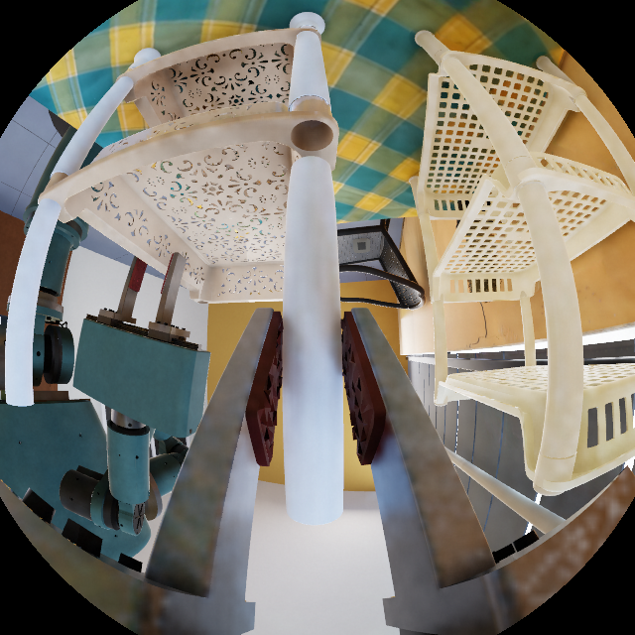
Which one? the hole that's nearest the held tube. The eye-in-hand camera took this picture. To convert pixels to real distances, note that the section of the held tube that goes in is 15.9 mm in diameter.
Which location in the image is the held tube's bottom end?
(311, 169)
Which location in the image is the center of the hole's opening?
(311, 136)
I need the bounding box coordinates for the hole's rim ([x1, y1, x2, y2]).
[290, 120, 333, 150]
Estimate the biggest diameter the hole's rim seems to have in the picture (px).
43 px
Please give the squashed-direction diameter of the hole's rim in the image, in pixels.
31 px
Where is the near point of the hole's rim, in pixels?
(311, 119)
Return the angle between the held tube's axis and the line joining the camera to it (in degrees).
46°
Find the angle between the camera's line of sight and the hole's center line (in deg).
39°
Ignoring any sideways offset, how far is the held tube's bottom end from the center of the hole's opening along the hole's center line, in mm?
10.2 mm
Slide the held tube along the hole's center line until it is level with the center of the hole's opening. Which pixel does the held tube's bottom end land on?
(310, 151)
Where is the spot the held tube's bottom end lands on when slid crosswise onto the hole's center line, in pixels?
(312, 153)
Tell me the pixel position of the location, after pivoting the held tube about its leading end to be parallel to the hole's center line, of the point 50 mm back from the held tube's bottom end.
(312, 292)
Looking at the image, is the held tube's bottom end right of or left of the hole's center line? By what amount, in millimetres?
Left, 0.5 mm
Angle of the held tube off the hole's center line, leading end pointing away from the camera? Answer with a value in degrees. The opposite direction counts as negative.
+1
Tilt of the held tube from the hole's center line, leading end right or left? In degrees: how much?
0°
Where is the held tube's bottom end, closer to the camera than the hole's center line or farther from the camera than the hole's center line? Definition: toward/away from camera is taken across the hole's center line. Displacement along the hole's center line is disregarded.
Farther
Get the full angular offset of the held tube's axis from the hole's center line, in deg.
1°
